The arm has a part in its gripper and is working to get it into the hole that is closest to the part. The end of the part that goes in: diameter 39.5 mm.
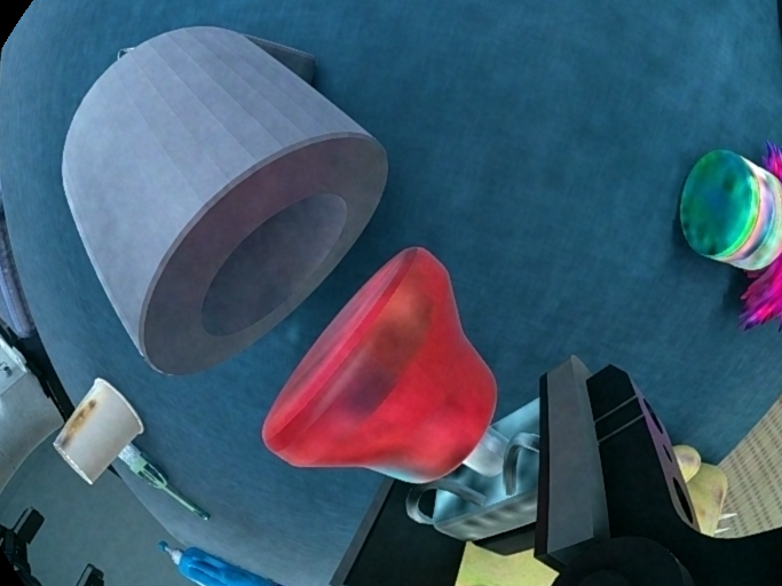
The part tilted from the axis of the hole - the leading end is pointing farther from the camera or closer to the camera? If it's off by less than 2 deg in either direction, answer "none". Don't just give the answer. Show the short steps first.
If it were straight, the part would be seen about 82° from end-on
It's seen about 96° from end-on
Its back end leans 96 - 82 = 14° farther from the camera, so its leading end points closer to the camera
=> closer
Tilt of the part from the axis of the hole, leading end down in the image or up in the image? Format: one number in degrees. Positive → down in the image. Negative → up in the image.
6
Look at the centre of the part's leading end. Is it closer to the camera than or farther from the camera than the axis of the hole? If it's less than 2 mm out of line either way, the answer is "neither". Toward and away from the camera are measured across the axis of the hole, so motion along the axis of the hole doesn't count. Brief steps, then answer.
Leading end at (330, 335), hole at (278, 269)
Gap along the axis ≈ 20.7 mm
Pushed straight in, it lands at (250, 247)
Its miss has a component of 35.2 px closer to the camera
Scale that way ≈ 2.1 px/mm
Offset = 35.2 / 2.1 = 16.8 mm
=> closer
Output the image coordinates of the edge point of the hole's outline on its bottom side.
(213, 335)
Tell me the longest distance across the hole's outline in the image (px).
190
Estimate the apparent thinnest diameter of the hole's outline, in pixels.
73
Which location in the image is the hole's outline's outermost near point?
(249, 234)
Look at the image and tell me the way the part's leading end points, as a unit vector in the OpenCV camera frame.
[-0.72, -0.65, -0.26]
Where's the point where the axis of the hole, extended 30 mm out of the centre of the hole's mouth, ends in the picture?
(376, 371)
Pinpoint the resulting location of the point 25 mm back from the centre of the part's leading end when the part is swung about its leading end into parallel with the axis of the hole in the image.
(445, 443)
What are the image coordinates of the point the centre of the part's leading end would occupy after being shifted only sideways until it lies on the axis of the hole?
(343, 339)
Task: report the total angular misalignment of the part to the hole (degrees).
15
